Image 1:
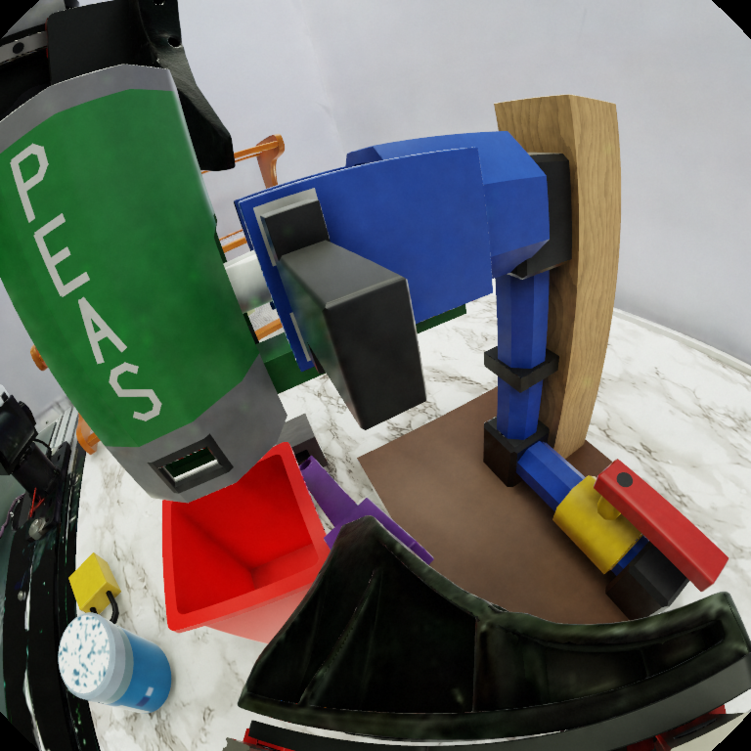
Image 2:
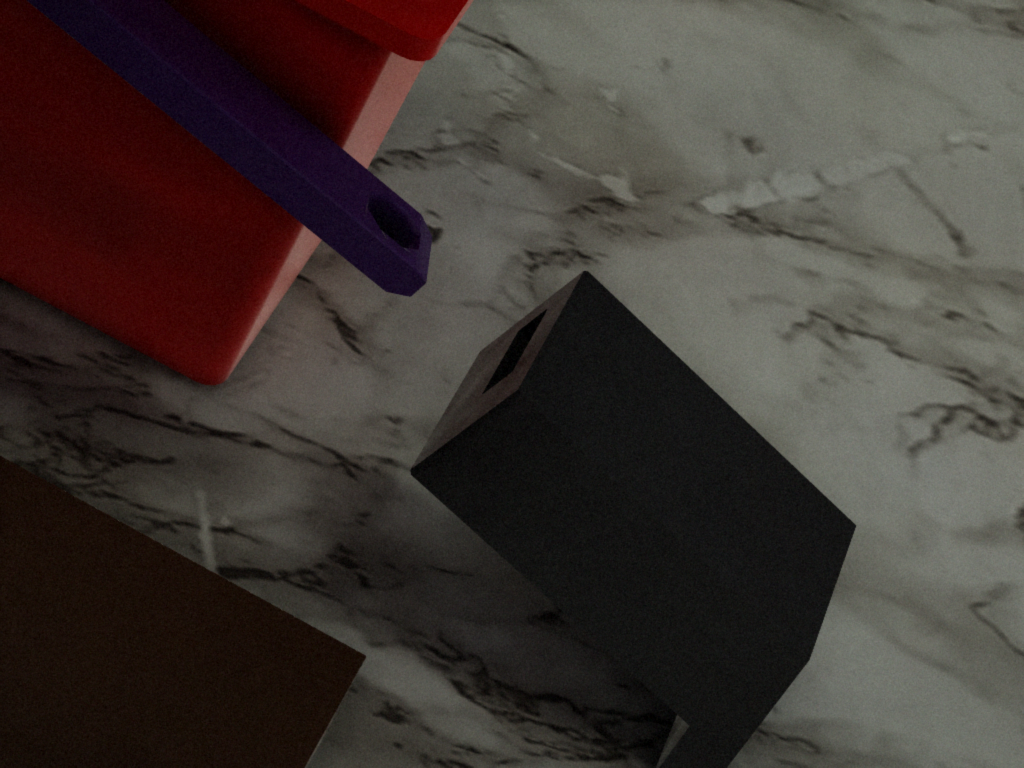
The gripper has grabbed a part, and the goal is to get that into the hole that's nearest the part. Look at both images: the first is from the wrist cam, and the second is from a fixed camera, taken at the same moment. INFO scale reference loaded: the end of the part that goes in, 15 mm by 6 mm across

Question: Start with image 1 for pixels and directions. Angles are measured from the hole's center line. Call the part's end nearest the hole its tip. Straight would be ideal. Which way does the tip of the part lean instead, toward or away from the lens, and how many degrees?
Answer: Away from the lens, 5°
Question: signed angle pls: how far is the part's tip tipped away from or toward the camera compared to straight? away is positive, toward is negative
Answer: +5°
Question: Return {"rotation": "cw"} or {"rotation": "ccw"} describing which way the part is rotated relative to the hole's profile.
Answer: {"rotation": "ccw"}
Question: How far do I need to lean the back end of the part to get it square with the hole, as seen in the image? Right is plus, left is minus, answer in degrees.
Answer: -8°
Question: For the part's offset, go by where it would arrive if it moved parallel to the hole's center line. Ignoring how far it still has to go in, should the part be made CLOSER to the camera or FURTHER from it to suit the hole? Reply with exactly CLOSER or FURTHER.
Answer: FURTHER
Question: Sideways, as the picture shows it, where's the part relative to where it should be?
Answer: Too far right
